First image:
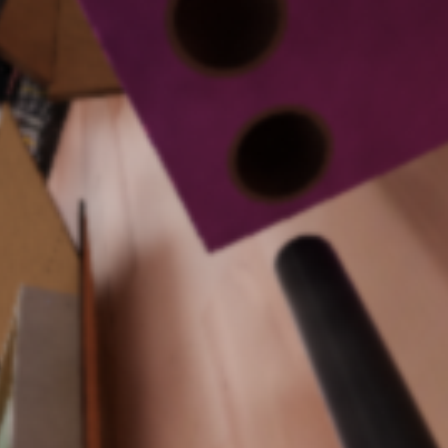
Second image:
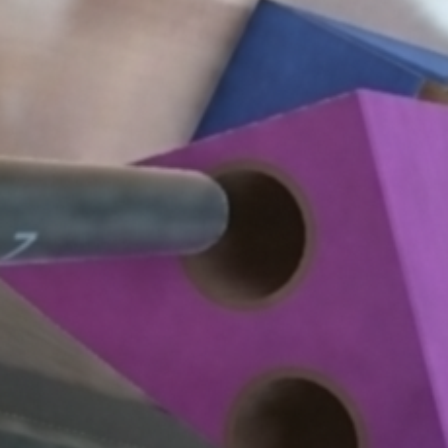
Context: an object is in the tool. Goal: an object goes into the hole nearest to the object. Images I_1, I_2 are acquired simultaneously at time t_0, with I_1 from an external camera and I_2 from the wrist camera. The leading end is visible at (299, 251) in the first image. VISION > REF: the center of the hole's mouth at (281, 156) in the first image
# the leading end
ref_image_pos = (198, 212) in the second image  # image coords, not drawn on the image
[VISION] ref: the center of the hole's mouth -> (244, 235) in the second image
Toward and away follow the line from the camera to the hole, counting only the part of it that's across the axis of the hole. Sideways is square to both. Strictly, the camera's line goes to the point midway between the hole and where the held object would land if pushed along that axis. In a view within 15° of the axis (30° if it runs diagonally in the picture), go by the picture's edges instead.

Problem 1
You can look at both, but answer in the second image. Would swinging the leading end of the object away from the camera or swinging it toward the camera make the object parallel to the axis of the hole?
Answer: toward
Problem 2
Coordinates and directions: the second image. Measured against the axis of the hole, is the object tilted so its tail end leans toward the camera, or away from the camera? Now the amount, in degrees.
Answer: 2 deg toward
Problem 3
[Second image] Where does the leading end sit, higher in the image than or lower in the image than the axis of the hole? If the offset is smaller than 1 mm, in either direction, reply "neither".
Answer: higher
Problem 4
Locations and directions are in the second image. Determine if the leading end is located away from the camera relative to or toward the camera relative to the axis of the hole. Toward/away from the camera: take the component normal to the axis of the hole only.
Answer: toward
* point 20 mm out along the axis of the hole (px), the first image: (336, 242)
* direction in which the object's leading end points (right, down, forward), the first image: [-0.13, -0.53, 0.84]
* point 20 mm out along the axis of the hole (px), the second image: (150, 237)
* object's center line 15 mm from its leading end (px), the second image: (121, 211)
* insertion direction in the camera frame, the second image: [0.53, -0.01, 0.85]
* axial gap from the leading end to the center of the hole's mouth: 17.4 mm
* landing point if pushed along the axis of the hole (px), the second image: (276, 213)
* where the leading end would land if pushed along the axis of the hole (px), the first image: (258, 175)
